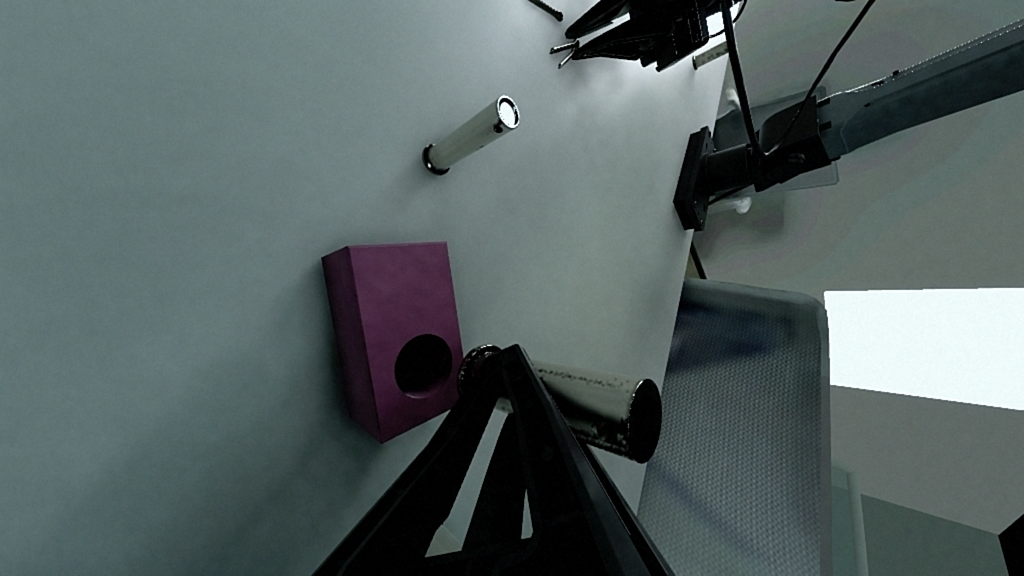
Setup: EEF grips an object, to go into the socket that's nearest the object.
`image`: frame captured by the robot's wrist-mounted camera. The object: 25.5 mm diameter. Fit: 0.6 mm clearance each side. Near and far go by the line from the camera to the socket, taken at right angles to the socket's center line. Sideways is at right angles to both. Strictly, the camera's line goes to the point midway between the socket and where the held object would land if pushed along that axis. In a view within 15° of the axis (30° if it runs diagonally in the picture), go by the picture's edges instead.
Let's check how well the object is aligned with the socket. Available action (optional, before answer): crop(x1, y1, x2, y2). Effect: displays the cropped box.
crop(300, 150, 720, 570)
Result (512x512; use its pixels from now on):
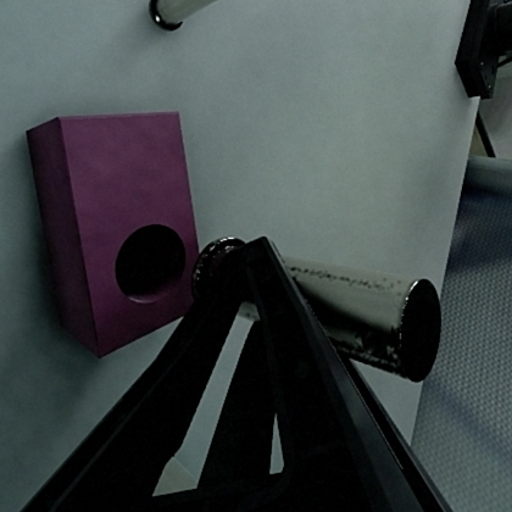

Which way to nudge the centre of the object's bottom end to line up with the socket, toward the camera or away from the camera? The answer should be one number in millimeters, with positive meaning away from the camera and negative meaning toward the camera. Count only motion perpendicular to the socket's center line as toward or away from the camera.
-12.6

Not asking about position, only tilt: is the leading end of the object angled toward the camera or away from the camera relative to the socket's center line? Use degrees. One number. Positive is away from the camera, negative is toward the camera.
0
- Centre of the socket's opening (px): (153, 263)
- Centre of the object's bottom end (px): (223, 276)
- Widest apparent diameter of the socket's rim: 81 px
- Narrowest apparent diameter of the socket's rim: 67 px
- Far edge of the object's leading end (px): (250, 283)
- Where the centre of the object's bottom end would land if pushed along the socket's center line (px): (183, 265)
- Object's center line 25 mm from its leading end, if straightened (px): (279, 291)
